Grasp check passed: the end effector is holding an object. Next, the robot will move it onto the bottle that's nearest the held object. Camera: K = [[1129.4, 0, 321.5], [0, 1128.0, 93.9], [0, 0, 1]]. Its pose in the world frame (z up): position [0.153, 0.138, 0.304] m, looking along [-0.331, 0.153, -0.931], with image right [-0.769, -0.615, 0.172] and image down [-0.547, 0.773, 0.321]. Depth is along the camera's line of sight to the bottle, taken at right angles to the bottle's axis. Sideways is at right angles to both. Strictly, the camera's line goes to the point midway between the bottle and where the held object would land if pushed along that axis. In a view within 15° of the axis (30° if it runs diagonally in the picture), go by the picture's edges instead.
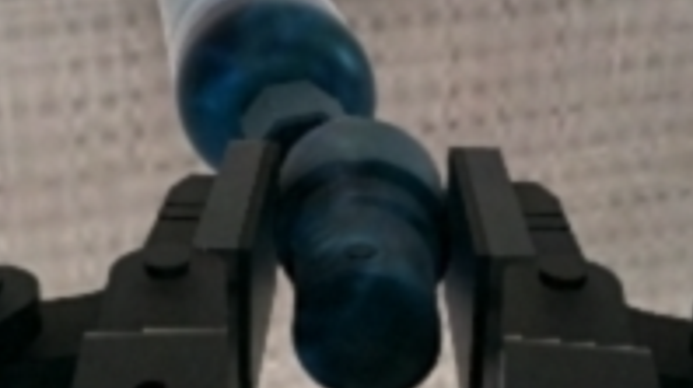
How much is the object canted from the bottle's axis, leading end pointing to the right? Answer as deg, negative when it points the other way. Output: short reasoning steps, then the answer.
Leading end at (361,191)
30 mm back along its center line: (358,288)
If it were straight, that would be at (410,288)
The difference has a component of 46.7 px to the left
At about 8.07 px/mm, that's 46.7 / 8.07 = 5.8 mm
Its back end leans asin(5.8 / 30) = 11° that way, so its leading end points to the right
Answer: +11

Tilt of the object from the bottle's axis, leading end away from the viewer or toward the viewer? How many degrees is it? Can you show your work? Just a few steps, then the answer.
Leading end at (361,191)
30 mm back along its center line: (358,288)
If it were straight, that would be at (410,288)
The difference has a component of 19.2 px toward the viewer
At about 6.98 px/mm, that's 19.2 / 6.98 = 2.8 mm
Its back end leans asin(2.8 / 30) = 5° that way, so its leading end points away from the viewer
Answer: away, 5°

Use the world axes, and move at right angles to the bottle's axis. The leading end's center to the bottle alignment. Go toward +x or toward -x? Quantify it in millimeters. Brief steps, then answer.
Move to the right ≈ -5.9 mm, along [-0.47, -0.88, 0.00]
Move away from the viewer ≈ 0.5 mm, along [-0.88, 0.47, 0.00]
x: -5.9 × -0.47 + 0.5 × -0.88 = 2.3 mm
Answer: +x, 2.3 mm

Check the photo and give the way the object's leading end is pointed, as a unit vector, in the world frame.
[-0.17, -0.13, -0.98]

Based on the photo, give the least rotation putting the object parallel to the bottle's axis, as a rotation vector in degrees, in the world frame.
[7, -10, 0]

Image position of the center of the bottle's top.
(307,165)

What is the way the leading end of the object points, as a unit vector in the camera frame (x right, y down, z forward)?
[0.04, -0.32, 0.95]

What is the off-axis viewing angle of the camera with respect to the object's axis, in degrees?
23°

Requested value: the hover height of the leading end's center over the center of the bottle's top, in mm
17.7 mm

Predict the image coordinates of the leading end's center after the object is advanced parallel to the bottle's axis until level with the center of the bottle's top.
(338,148)

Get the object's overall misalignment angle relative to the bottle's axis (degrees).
12°
